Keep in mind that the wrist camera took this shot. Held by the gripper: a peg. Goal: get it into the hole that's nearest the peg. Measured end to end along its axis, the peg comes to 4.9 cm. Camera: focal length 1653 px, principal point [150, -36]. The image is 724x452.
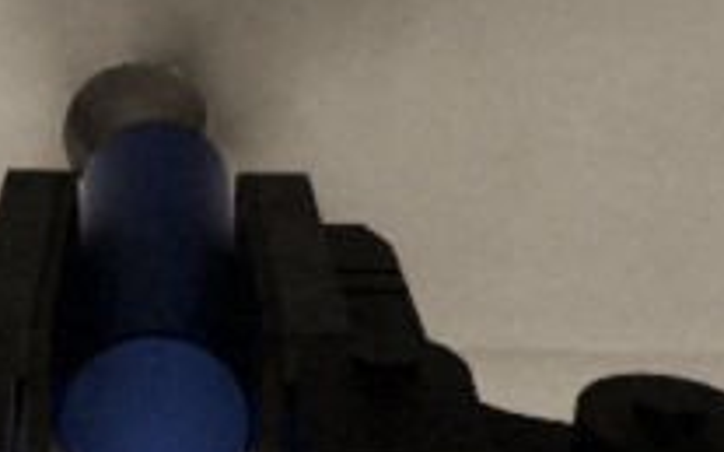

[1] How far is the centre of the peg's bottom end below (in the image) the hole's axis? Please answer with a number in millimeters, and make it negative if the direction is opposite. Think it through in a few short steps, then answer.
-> Leading end at [156, 187], hole at [138, 134]
Gap along the axis ≈ 7.8 mm
Pushed straight in, it lands at [156, 168]
Its miss has a component of 34.6 px toward the bottom of the picture
Scale that way ≈ 8.55 px/mm
Offset = 34.6 / 8.55 = 4.0 mm
Answer: 4.0
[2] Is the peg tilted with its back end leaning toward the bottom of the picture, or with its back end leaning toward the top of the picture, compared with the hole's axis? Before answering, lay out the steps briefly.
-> Leading end at [156, 187]
30 mm back along its center line: [155, 314]
If it were straight, that would be at [154, 278]
The difference has a component of 36.9 px toward the bottom of the picture
At about 10.48 px/mm, that's 36.9 / 10.48 = 3.5 mm
Its back end leans asin(3.5 / 30) = 7° that way, so its leading end points toward the top of the picture
Answer: Down
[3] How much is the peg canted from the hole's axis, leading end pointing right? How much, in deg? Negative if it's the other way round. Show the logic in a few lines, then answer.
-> Leading end at [156, 187]
30 mm back along its center line: [155, 314]
If it were straight, that would be at [154, 278]
The difference has a component of 0.7 px right
At about 10.88 px/mm, that's 0.7 / 10.88 = 0.1 mm
Its back end leans asin(0.1 / 30) = 0° that way
Answer: 0
